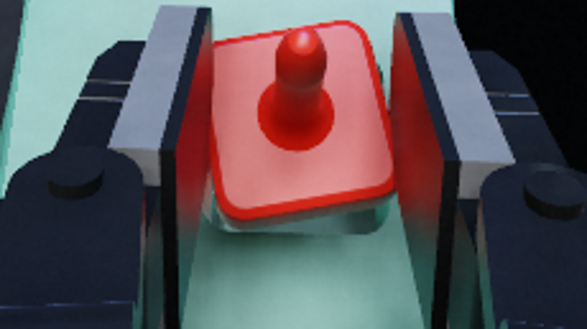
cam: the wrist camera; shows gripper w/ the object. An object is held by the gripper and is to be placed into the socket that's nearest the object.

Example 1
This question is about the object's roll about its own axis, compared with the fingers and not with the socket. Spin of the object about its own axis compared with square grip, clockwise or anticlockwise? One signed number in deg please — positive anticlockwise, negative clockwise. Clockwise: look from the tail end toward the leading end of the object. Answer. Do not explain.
12
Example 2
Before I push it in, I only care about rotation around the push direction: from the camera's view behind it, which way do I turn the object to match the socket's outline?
Clockwise
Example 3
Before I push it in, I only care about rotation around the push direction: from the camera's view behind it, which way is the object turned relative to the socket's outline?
Counterclockwise
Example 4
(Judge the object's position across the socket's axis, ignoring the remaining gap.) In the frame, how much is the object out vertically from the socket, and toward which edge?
3 mm, toward the bottom edge
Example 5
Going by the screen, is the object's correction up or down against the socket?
The correction is up on the screen.
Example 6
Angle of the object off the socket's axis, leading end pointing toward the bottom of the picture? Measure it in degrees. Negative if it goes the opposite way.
1
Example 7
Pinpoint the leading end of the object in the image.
(294, 128)
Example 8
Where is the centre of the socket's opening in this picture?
(295, 137)
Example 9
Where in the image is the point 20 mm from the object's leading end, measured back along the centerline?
(298, 85)
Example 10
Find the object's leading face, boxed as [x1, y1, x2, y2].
[193, 31, 403, 236]
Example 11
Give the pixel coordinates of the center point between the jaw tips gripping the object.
(301, 97)
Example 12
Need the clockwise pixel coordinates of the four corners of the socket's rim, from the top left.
(208, 49), (382, 52), (391, 235), (200, 230)
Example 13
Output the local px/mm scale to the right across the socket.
6.1
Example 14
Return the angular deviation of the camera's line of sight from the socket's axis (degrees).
13
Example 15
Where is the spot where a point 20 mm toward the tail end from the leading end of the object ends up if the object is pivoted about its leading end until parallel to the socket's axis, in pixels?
(296, 89)
